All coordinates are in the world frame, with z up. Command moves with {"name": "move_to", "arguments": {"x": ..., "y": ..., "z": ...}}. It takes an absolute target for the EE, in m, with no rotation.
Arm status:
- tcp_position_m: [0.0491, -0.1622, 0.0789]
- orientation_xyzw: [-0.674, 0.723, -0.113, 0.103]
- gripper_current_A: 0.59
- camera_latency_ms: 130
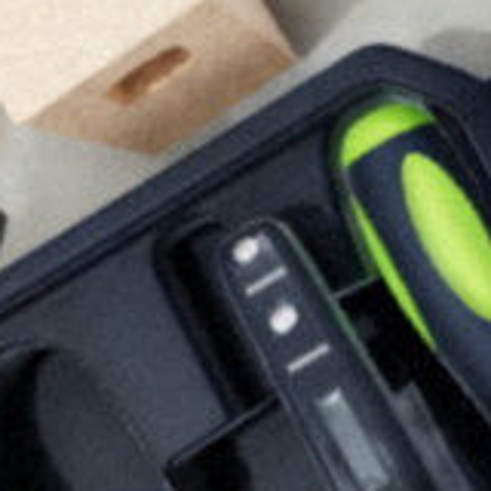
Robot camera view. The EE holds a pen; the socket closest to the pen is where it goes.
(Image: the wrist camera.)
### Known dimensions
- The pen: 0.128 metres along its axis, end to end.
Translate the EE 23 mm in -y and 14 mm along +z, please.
{"name": "move_to", "arguments": {"x": 0.0491, "y": -0.1852, "z": 0.0929}}
